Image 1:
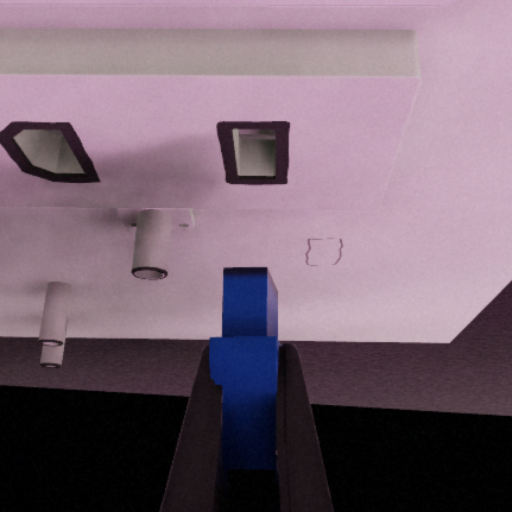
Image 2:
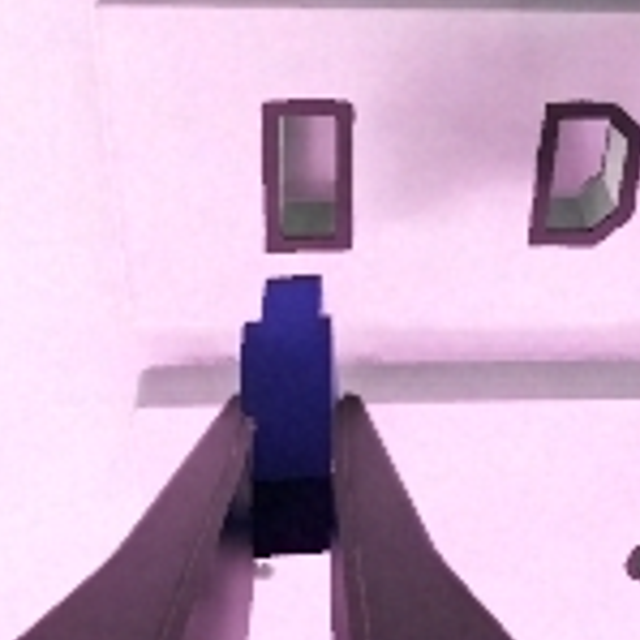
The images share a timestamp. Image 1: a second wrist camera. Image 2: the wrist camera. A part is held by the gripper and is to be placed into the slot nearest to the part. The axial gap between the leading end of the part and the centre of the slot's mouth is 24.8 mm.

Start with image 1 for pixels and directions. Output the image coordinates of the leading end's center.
[252, 280]

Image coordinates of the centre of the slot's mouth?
[255, 156]

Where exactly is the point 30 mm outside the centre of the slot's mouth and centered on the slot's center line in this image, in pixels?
[250, 323]

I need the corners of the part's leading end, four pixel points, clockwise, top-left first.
[223, 267], [267, 266], [278, 291], [240, 292]

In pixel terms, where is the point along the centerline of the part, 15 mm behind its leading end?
[251, 381]

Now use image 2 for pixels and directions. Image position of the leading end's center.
[300, 342]

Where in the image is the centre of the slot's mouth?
[308, 179]

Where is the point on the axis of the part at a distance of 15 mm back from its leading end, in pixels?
[295, 431]

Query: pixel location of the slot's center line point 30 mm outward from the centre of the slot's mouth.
[303, 334]

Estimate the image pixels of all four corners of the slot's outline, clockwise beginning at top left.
[277, 114], [336, 115], [336, 238], [281, 239]

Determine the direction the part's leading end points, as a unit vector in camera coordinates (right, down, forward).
[-0.06, -0.45, 0.89]

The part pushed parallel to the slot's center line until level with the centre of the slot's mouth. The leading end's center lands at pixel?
[305, 215]

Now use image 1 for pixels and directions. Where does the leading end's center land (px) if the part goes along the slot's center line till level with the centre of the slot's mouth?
[256, 140]

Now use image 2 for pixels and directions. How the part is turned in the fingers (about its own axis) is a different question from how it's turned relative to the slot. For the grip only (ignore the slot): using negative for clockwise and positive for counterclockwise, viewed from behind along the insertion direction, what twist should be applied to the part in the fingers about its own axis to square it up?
-5°

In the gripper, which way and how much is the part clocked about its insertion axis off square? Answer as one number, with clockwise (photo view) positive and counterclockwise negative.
-5°

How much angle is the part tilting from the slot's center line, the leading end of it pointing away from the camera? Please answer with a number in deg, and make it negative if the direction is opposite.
5

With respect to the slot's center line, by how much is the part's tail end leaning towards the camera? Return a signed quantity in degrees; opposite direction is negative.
5

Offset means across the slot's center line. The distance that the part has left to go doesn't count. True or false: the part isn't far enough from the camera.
False

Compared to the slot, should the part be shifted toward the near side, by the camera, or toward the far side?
Toward the near side, 5.9 mm.

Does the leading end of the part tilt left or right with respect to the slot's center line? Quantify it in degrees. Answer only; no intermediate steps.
1° right

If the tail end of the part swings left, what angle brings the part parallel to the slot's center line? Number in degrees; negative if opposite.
-1

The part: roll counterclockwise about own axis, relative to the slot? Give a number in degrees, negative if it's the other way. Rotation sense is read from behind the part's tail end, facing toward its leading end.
5

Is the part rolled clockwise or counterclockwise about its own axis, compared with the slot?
Counterclockwise

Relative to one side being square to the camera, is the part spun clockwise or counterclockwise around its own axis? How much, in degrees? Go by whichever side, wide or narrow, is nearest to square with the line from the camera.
8° counterclockwise

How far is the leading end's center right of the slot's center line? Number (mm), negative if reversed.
-0.2

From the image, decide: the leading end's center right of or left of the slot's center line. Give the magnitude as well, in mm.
0.2 mm left

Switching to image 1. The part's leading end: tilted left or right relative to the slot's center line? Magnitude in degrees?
1° left
